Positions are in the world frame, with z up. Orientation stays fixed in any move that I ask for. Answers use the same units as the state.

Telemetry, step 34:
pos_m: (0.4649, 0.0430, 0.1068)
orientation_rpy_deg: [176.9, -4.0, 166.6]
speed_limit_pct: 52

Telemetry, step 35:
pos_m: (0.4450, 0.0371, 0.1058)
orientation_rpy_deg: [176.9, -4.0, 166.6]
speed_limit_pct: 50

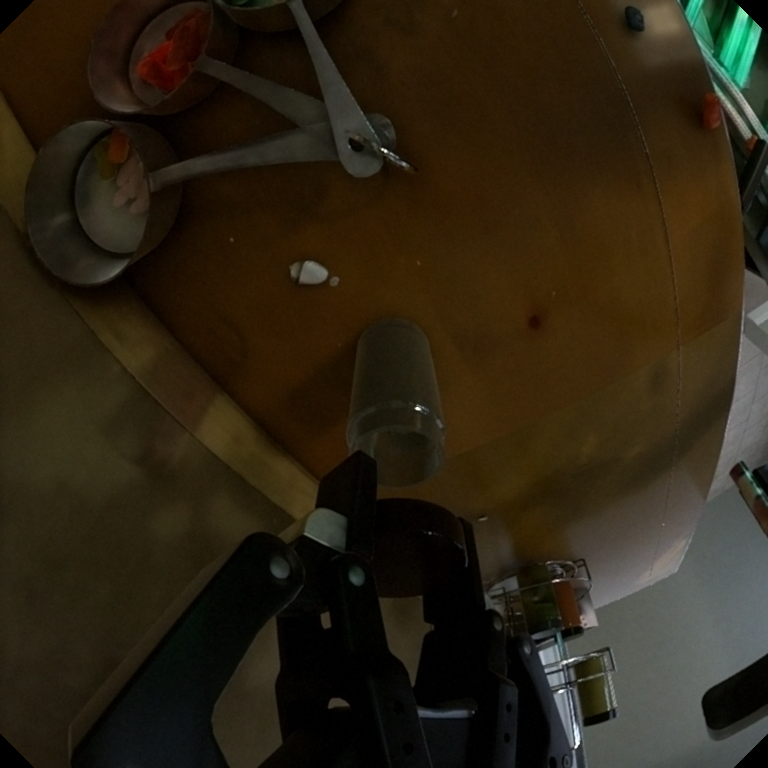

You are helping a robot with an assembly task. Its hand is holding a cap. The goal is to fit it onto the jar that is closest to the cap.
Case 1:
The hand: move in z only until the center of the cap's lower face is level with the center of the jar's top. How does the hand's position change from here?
(0.0000, 0.0000, -0.0354)
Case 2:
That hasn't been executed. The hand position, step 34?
(0.4649, 0.0430, 0.1068)
